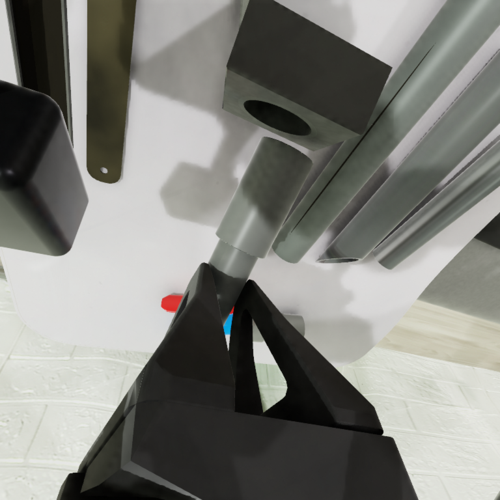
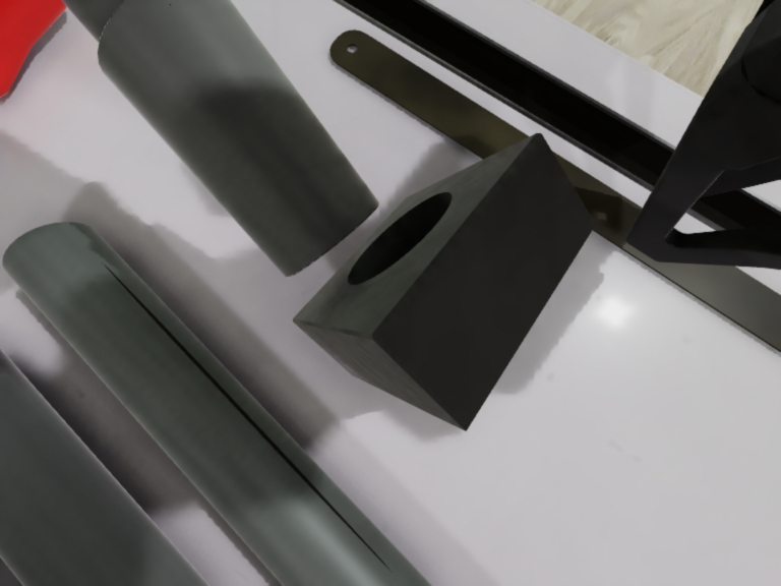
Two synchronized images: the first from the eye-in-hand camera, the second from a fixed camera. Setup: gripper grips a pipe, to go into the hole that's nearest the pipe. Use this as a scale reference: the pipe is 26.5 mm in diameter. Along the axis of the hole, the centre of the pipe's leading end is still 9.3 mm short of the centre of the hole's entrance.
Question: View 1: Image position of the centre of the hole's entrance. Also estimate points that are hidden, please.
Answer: [277, 119]
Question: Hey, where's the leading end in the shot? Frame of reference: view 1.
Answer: [287, 151]
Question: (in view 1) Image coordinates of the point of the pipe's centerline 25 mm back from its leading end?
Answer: [262, 201]
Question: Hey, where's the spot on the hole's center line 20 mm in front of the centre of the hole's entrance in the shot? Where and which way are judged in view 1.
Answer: [259, 164]
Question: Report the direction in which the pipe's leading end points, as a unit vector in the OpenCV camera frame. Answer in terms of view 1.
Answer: [0.45, -0.88, -0.15]
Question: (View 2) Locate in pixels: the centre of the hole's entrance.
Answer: [396, 237]
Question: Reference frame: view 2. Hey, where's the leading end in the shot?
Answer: [333, 240]
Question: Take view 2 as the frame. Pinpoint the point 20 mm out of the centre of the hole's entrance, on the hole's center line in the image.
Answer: [336, 167]
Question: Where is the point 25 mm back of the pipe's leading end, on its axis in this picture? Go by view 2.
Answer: [254, 143]
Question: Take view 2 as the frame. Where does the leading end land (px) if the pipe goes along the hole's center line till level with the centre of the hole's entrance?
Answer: [360, 269]
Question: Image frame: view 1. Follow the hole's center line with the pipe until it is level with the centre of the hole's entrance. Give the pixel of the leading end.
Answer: [295, 131]
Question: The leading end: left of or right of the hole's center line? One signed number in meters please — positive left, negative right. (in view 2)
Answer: 0.011
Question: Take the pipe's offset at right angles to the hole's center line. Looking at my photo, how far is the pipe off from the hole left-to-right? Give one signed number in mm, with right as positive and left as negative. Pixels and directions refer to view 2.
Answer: -11 mm
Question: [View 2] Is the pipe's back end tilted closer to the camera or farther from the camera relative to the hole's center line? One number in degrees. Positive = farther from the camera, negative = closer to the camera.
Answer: 2
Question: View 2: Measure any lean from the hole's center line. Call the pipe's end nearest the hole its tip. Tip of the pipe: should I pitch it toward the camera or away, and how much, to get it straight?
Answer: Away, 2°
